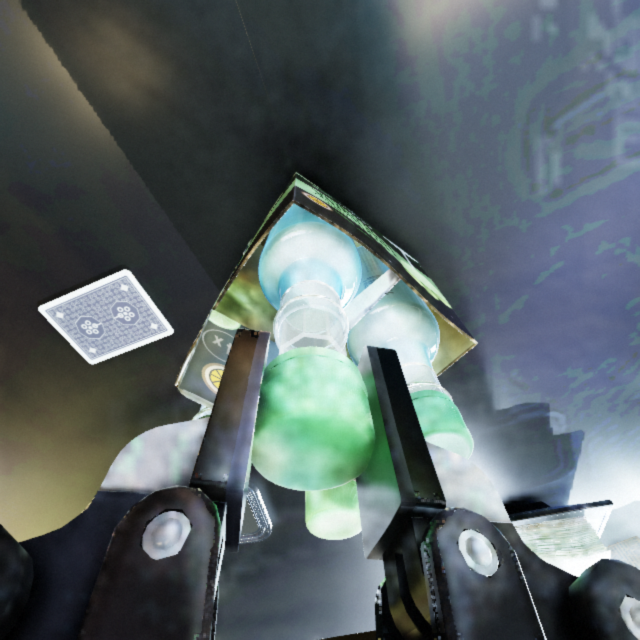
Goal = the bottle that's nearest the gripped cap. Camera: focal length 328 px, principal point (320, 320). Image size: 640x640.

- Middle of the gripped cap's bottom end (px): (311, 388)

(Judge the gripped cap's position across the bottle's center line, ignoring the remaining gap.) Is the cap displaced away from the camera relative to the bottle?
No

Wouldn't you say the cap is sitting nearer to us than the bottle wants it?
Yes
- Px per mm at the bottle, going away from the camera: 2.8
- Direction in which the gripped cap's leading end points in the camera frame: [-0.03, -0.50, 0.86]
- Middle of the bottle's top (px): (311, 361)
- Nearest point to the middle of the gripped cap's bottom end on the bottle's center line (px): (311, 401)
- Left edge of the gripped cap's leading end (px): (259, 389)
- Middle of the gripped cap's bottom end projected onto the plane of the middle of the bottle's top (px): (310, 349)
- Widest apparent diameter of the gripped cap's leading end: 104 px
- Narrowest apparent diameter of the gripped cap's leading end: 79 px
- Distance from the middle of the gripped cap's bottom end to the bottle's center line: 4.3 mm
